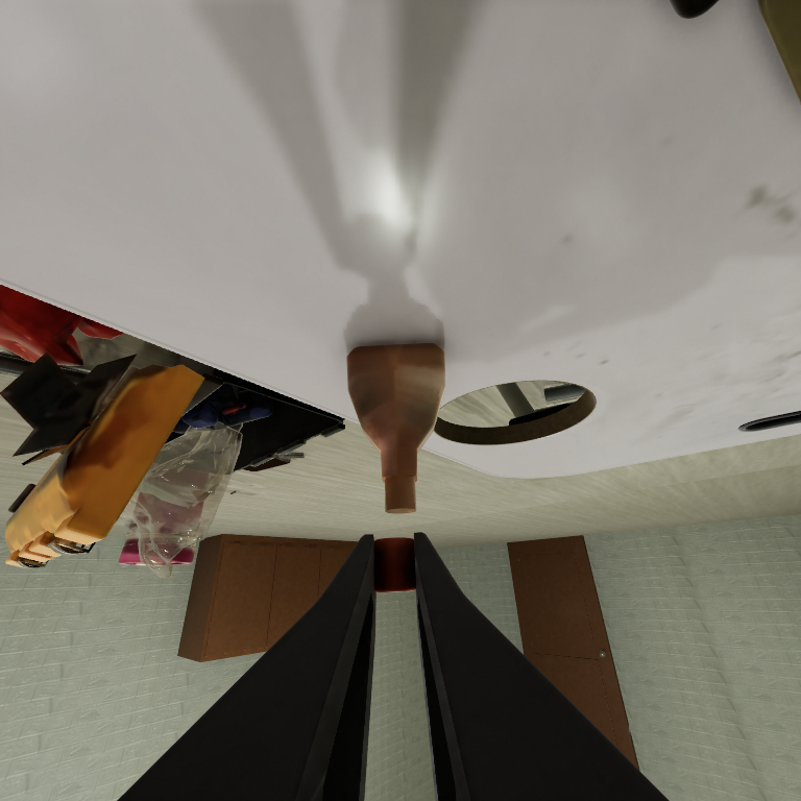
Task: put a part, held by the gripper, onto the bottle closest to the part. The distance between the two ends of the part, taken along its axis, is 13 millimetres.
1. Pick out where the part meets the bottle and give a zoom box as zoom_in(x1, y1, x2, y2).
zoom_in(340, 470, 490, 620)
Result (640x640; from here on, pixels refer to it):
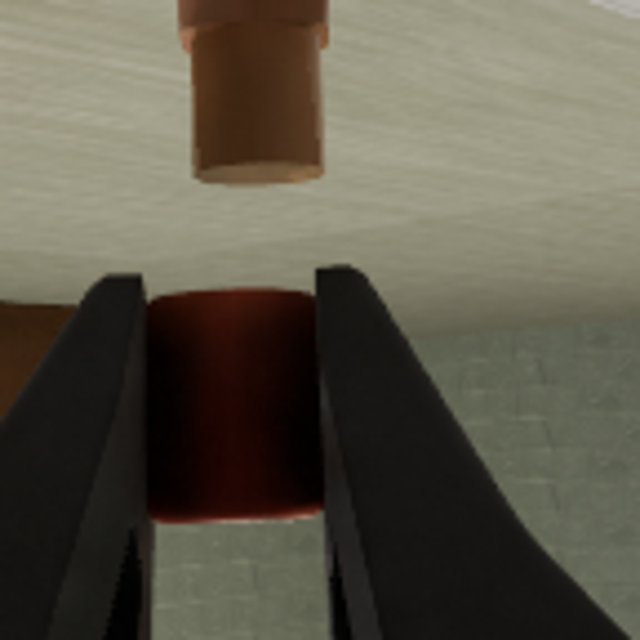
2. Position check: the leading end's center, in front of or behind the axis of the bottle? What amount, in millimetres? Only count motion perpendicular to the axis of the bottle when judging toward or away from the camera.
Behind, 1.7 mm
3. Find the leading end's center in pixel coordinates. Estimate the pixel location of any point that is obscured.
x=230, y=296
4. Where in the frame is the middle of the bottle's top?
x=259, y=175
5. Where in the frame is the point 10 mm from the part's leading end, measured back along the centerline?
x=234, y=461
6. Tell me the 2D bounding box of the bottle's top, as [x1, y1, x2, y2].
[192, 162, 326, 186]
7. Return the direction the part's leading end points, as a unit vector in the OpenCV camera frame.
[-0.04, -0.89, 0.45]
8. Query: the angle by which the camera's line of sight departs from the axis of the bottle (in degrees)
81°
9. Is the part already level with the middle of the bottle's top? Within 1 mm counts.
No
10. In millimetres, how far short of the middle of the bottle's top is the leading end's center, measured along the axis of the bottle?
7.6 mm
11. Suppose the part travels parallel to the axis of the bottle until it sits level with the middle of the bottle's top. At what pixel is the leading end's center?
x=227, y=180
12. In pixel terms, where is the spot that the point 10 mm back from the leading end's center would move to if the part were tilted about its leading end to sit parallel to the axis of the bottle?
x=234, y=461
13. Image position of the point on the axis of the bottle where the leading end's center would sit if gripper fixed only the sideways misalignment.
x=263, y=293
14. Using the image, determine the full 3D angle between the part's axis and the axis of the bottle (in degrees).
0°
